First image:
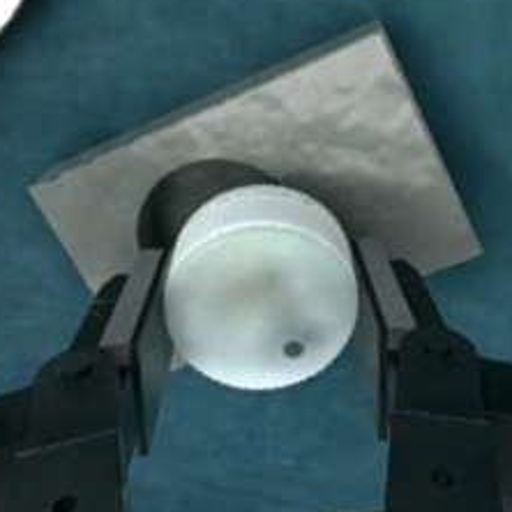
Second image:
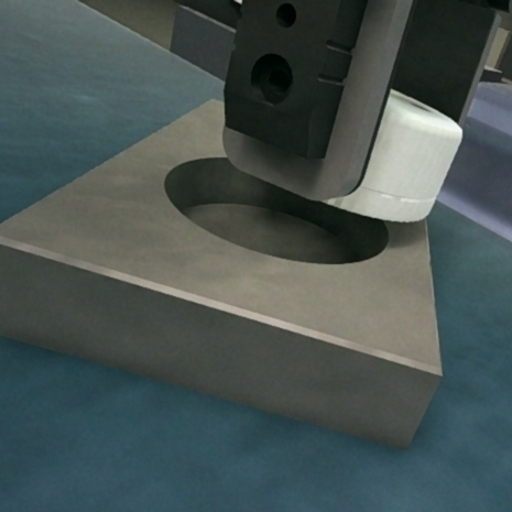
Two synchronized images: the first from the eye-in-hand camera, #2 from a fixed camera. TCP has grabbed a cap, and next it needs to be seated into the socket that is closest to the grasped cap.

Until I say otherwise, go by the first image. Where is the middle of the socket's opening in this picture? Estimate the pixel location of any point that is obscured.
(221, 238)
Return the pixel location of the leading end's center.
(262, 262)
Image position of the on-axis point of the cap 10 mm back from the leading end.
(261, 289)
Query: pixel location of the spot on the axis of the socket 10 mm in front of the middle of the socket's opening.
(214, 261)
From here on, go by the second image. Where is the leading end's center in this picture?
(331, 173)
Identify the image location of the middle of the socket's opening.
(282, 204)
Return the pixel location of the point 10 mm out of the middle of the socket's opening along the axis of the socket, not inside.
(296, 154)
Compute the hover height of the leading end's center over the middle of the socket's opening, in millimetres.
5.8
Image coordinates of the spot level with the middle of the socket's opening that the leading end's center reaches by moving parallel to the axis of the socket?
(323, 200)
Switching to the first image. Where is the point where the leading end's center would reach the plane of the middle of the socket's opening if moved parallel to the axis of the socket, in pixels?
(265, 249)
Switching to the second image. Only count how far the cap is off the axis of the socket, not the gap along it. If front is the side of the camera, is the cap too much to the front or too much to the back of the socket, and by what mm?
Too much to the back, 8.0 mm.
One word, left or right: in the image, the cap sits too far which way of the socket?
right
